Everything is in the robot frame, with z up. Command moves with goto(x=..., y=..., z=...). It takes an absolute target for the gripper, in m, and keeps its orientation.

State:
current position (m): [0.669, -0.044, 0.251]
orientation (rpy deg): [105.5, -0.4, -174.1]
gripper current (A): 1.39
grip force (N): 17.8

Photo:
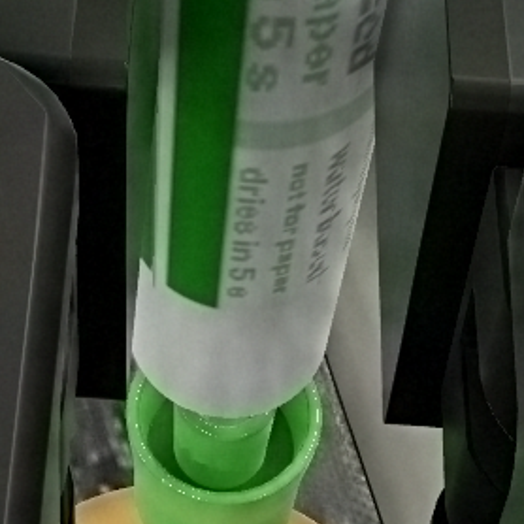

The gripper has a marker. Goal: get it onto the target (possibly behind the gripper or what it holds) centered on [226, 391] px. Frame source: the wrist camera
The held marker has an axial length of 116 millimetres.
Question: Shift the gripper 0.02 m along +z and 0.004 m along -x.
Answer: goto(x=0.665, y=-0.044, z=0.271)
